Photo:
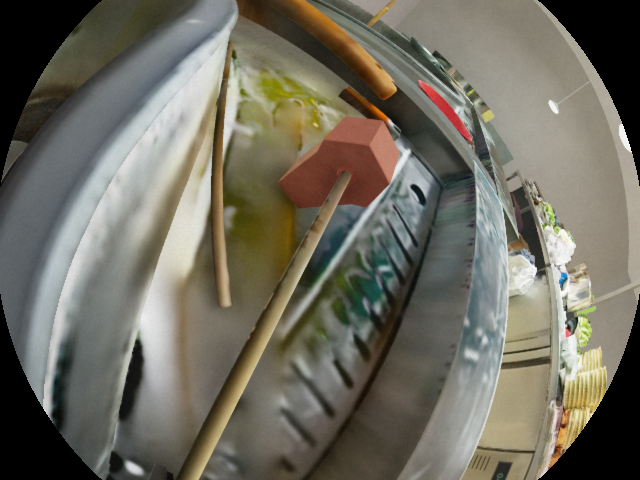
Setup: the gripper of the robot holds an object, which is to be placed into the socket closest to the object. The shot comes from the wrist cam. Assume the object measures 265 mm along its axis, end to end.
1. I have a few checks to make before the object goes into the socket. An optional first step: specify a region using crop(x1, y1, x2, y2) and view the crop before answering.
crop(290, 140, 390, 240)
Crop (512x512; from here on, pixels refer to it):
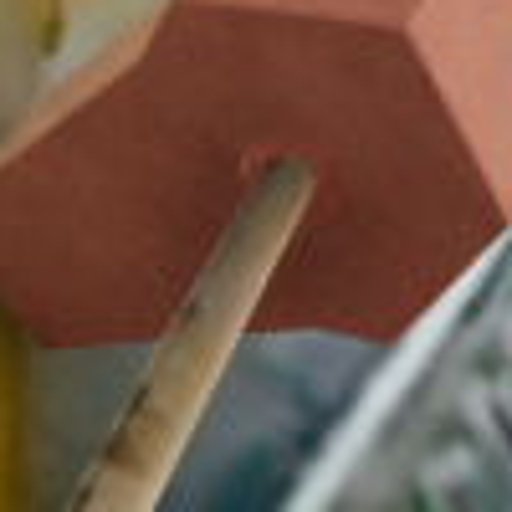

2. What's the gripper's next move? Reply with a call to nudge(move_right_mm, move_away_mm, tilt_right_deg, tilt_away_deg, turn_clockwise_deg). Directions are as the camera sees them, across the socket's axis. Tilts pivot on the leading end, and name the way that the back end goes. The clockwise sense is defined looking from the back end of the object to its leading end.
nudge(0.4, 1.5, -1, -1, 0)

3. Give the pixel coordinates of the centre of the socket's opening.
(291, 183)

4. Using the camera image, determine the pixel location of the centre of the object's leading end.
(292, 172)

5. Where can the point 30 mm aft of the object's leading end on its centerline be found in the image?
(159, 415)

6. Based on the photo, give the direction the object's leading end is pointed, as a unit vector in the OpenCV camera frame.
[0.38, -0.75, 0.54]

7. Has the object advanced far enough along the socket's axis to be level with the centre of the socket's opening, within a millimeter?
Yes

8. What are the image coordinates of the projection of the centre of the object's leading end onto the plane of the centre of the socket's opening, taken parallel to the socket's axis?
(294, 169)

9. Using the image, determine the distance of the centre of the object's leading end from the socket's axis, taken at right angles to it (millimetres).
1.6 mm
